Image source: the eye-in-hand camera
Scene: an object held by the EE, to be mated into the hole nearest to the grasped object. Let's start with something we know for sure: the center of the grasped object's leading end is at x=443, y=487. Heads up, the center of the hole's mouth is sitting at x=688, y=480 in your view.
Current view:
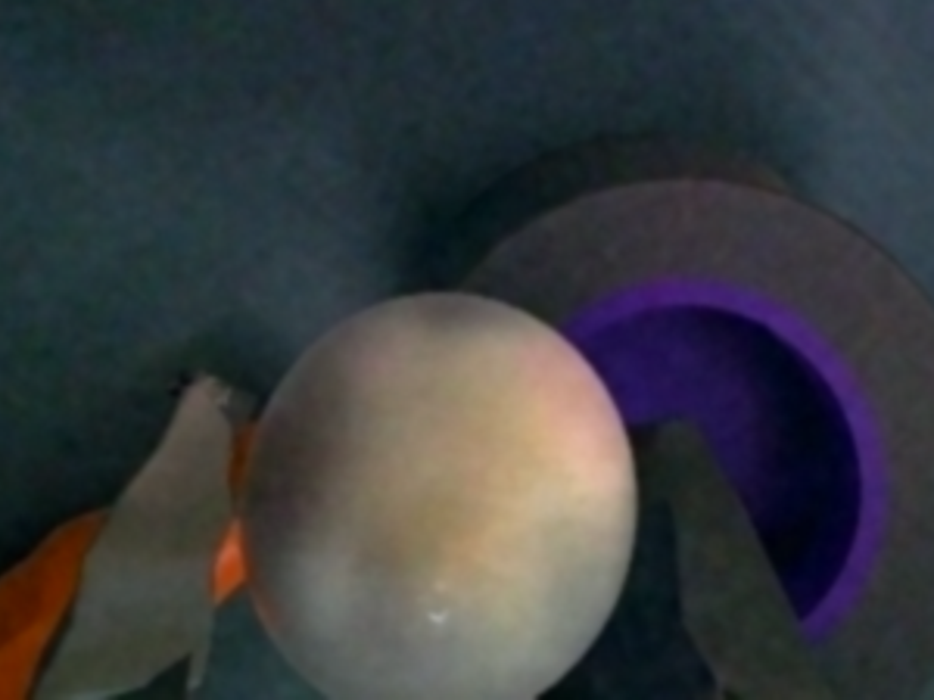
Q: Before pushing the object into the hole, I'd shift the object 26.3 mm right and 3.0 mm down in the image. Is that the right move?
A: No. Tilt the object's tail end 3.7 degrees left, pivoting on its leading end. Then make that move, and push it straight in.
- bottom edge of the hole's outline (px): x=690, y=661
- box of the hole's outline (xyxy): [516, 305, 860, 659]
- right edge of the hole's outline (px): x=864, y=481
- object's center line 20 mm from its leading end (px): x=432, y=543
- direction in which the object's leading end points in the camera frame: [-0.03, 0.08, 1.00]
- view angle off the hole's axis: 12.3 degrees
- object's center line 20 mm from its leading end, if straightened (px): x=417, y=537
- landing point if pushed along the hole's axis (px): x=461, y=452
